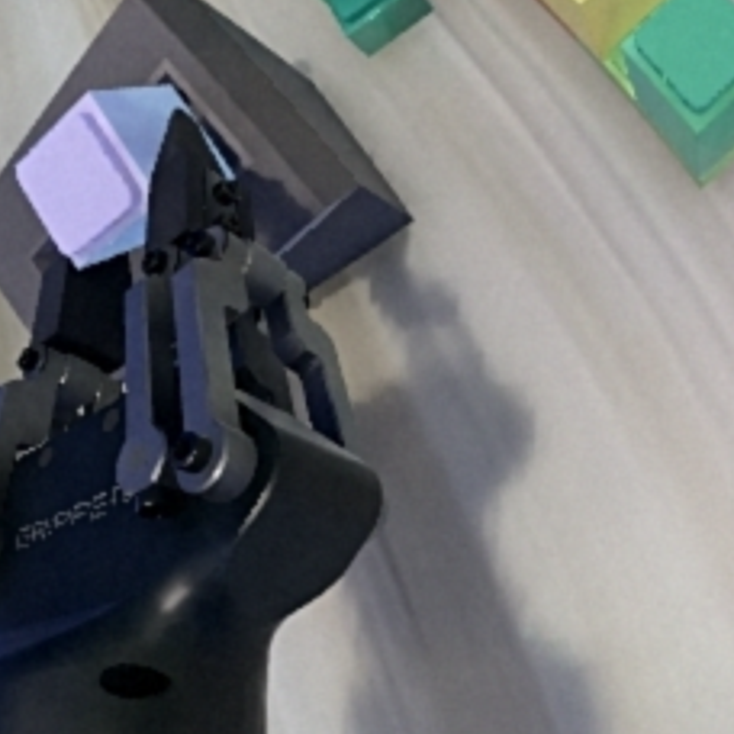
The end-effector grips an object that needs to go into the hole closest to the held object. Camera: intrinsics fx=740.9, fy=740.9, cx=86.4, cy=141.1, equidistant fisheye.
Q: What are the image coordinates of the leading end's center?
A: (165, 163)
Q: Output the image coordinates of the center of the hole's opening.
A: (169, 152)
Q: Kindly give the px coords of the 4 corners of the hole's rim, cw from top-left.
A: (166, 71), (241, 159), (172, 230), (105, 146)
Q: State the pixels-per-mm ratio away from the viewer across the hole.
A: 2.8
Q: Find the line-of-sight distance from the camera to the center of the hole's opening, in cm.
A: 21.2 cm
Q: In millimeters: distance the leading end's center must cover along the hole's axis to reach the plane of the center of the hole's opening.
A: 3.6 mm
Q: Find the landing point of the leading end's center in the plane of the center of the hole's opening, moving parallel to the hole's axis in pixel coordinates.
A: (172, 160)
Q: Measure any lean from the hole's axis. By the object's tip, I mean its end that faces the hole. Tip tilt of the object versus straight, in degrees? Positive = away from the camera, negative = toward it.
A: +4°
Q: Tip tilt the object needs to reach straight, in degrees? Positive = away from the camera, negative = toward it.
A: -4°
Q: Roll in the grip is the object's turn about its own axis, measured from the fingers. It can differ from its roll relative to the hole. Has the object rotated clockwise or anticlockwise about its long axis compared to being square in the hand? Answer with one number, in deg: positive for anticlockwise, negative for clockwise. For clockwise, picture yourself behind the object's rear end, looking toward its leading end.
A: -1
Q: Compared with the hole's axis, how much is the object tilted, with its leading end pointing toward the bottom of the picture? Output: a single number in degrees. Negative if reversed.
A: +3
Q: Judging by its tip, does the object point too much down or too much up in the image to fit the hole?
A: down
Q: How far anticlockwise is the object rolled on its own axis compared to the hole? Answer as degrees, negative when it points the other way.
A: -5
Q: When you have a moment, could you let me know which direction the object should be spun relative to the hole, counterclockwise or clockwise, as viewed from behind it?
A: Counterclockwise
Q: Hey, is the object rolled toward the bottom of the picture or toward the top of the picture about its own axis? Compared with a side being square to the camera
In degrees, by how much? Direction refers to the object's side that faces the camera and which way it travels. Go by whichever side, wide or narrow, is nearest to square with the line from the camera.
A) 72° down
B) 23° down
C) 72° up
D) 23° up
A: D
